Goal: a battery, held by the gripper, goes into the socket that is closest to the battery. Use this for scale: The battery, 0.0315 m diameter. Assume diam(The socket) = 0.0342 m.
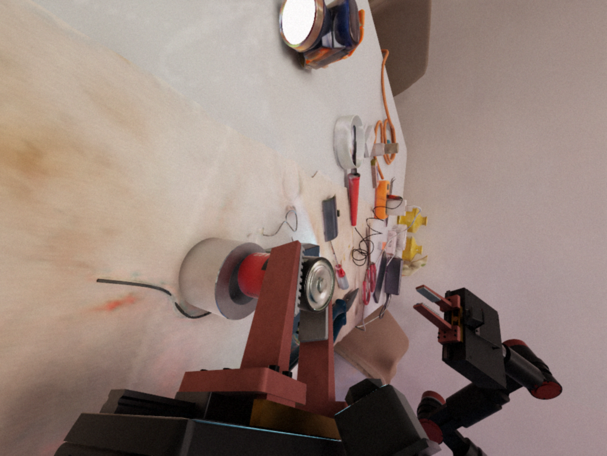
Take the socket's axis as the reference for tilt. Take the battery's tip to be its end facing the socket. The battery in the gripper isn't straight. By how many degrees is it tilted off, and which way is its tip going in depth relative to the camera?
10°, tip away from the camera
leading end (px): (255, 274)
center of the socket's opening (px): (246, 280)
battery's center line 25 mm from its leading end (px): (280, 278)
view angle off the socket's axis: 49°
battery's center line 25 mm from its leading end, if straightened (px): (283, 280)
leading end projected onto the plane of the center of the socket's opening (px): (250, 273)
